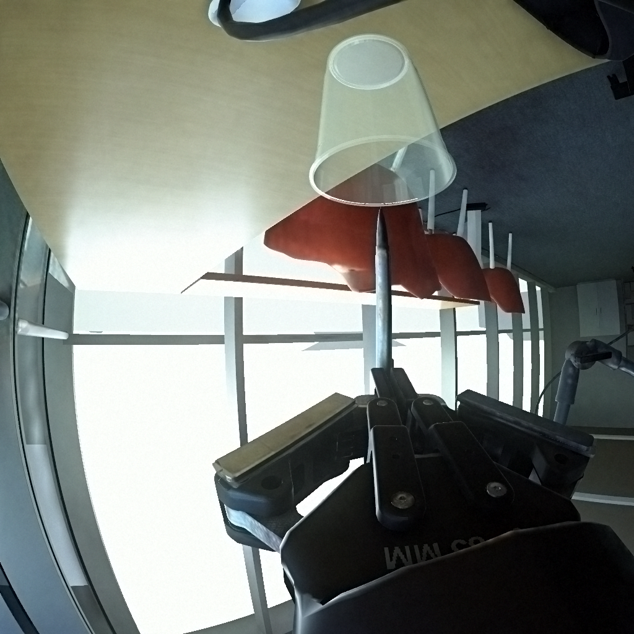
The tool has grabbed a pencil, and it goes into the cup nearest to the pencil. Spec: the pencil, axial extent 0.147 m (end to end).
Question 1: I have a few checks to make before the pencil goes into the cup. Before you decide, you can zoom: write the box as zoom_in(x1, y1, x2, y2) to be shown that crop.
zoom_in(230, 0, 530, 300)
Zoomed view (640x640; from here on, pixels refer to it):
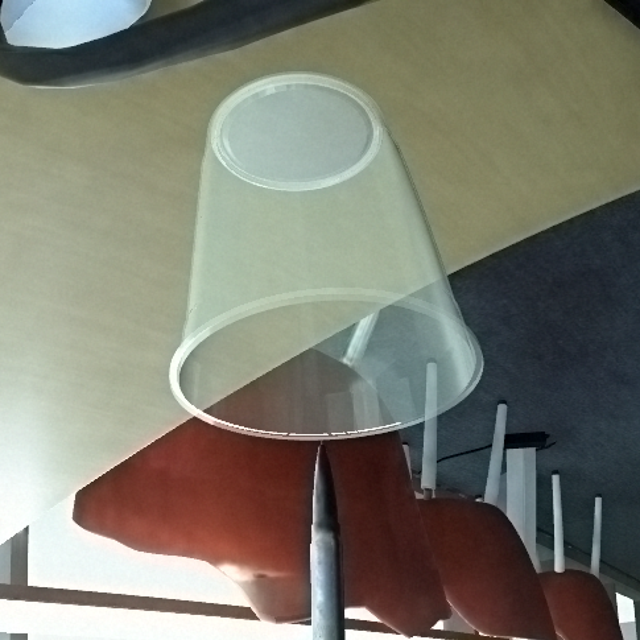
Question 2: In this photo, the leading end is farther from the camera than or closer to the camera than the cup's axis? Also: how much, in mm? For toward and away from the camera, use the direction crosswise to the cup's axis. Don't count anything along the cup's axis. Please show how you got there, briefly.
Leading end at (321, 441), cup at (328, 380)
Gap along the axis ≈ 22.9 mm
Pushed straight in, it lands at (314, 371)
Its miss has a component of 9.8 px closer to the camera
Scale that way ≈ 1.57 px/mm
Offset = 9.8 / 1.57 = 6.2 mm
=> 6.2 mm closer
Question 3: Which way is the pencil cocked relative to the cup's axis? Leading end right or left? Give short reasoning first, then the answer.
Leading end at (321, 441)
50 mm back along its center line: (327, 612)
If it were straight, that would be at (334, 614)
The difference has a component of 7.0 px left
At about 3.73 px/mm, that's 7.0 / 3.73 = 1.9 mm
Its back end leans asin(1.9 / 50) = 2° that way, so its leading end points right
=> right
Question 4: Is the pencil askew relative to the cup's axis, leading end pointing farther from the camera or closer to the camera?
farther
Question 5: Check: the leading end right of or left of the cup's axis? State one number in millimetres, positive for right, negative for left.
-3.7
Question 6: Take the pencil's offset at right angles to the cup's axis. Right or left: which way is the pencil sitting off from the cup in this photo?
left
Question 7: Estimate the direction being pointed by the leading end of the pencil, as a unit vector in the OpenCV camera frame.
[0.02, -0.99, 0.10]
